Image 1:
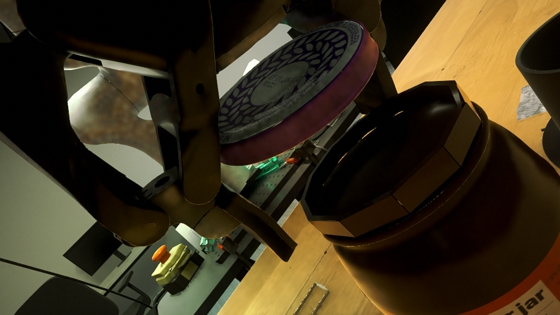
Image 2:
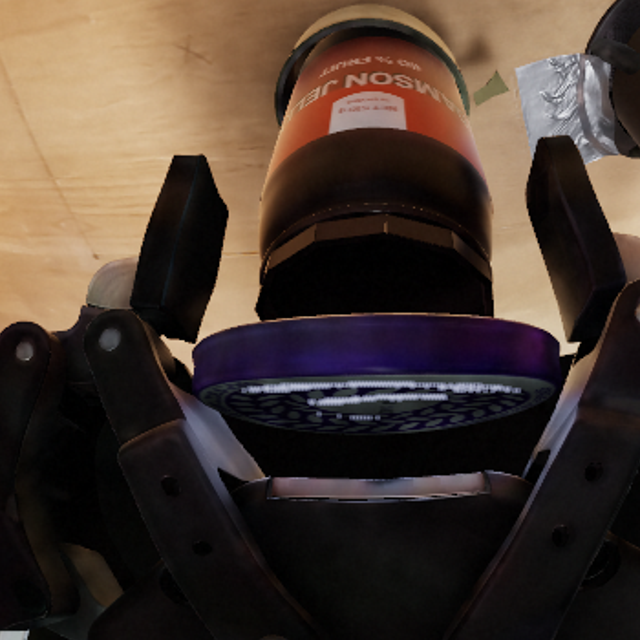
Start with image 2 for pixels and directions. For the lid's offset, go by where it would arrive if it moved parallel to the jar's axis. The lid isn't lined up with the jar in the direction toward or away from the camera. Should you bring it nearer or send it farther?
Farther
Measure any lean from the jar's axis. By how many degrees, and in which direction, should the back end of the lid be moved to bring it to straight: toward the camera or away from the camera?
18°, toward the camera
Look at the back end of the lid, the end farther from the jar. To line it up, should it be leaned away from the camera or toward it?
Toward it
